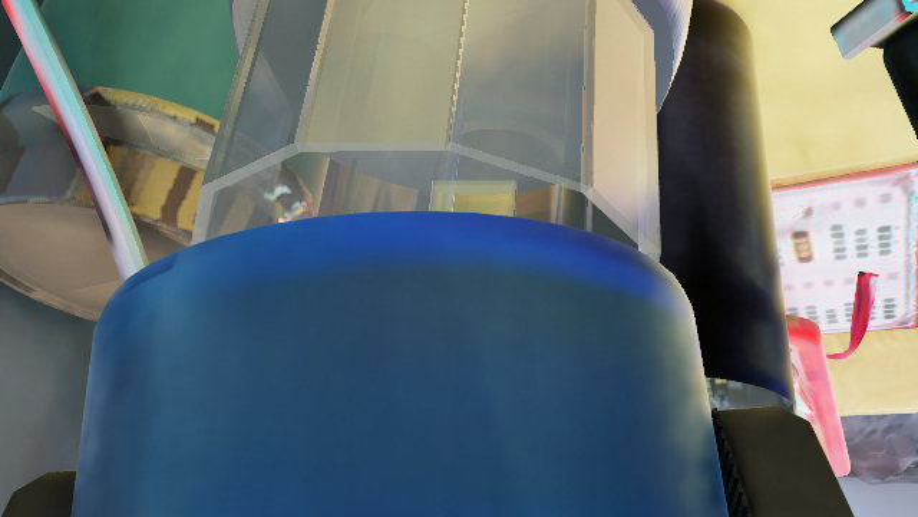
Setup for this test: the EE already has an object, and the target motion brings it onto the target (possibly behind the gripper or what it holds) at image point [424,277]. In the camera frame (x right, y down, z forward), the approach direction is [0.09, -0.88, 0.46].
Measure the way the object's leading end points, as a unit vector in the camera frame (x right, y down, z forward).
[-0.06, -0.90, 0.43]

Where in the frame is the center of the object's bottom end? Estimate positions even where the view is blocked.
(403, 345)

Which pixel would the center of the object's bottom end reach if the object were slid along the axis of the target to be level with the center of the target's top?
(414, 264)

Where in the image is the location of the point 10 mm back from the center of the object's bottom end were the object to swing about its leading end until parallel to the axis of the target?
(391, 433)

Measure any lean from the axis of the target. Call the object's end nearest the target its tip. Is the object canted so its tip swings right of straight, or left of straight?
Left

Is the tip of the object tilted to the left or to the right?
The tip is tilted to the left.

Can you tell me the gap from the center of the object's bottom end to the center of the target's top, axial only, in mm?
10.3

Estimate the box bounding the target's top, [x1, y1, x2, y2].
[191, 140, 659, 358]

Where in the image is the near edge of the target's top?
(444, 142)

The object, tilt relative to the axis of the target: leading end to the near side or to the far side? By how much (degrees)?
1 degree to the near side

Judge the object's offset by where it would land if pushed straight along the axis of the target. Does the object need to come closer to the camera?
No.

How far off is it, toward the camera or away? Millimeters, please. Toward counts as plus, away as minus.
+3.1 mm

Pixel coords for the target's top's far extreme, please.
(413, 355)
